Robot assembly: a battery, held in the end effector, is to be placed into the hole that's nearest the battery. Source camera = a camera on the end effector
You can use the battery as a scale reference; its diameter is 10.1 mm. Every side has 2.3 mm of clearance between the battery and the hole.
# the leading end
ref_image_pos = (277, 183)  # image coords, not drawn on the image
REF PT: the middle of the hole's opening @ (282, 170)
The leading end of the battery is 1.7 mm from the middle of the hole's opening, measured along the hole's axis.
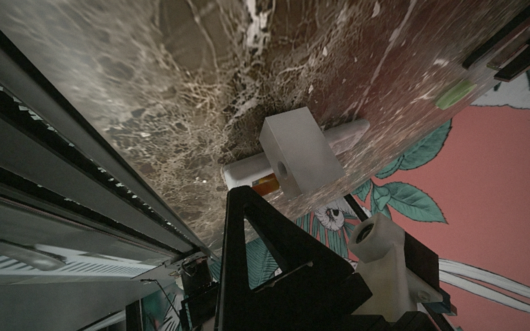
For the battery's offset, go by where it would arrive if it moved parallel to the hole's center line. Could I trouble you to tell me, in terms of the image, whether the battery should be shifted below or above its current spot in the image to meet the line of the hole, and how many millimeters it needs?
Above, 8.2 mm
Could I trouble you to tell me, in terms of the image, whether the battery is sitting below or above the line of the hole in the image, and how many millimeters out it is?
Below, 8.2 mm
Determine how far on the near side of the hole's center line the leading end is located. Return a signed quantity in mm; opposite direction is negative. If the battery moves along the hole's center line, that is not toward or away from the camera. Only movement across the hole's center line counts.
-17.6
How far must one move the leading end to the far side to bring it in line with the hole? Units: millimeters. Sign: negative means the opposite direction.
-17.6
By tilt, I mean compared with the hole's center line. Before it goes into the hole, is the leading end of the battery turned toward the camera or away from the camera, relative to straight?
away
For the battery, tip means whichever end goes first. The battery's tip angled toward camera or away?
away
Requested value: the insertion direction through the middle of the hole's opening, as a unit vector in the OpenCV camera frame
[0.90, -0.32, 0.30]
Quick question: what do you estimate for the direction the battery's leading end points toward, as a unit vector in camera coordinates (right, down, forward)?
[0.81, -0.26, 0.52]
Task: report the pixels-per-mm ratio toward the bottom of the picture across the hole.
1.3
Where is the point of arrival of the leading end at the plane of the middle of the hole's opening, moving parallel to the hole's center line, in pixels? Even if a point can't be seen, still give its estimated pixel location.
(278, 182)
